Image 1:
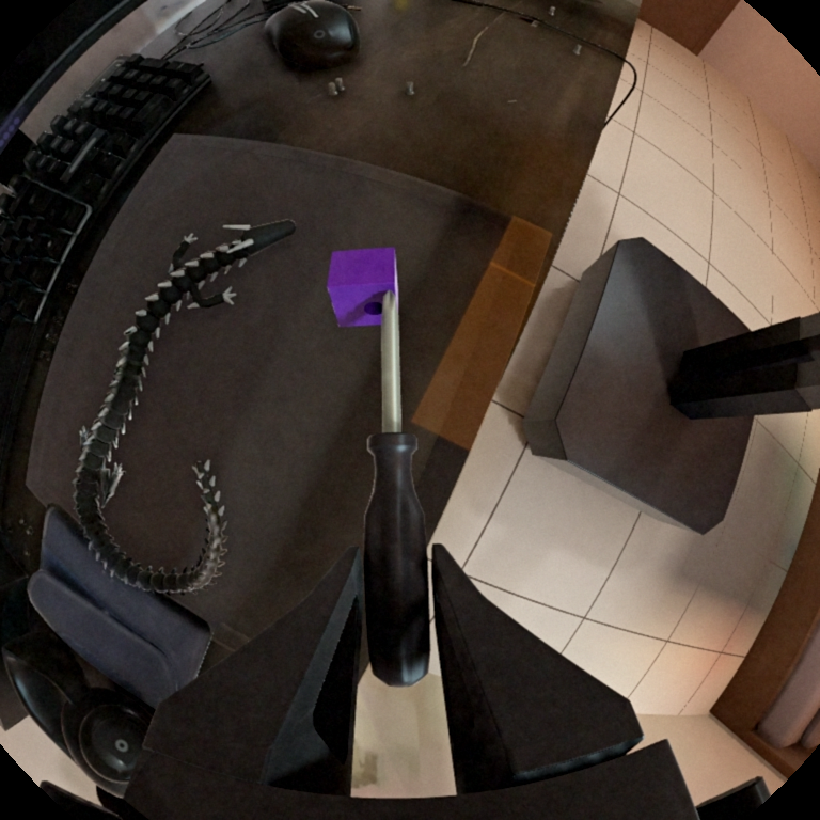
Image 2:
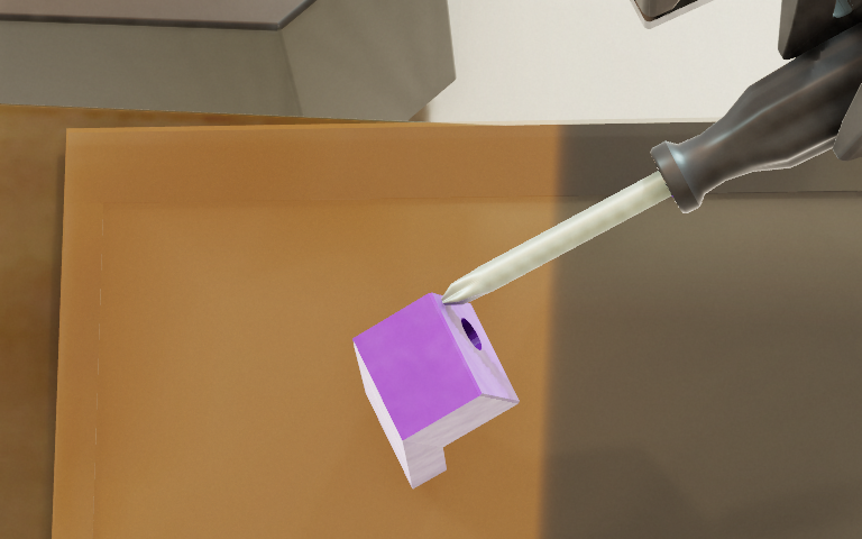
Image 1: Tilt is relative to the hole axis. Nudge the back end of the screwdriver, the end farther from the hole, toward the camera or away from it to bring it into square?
Toward the camera

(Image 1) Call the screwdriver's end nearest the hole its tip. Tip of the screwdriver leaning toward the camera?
Yes

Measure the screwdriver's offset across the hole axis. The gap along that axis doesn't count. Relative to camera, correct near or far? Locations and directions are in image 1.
Far

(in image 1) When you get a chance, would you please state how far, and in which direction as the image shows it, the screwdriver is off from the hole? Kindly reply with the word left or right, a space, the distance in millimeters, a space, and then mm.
right 5.5 mm

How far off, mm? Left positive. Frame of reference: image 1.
-5.5 mm
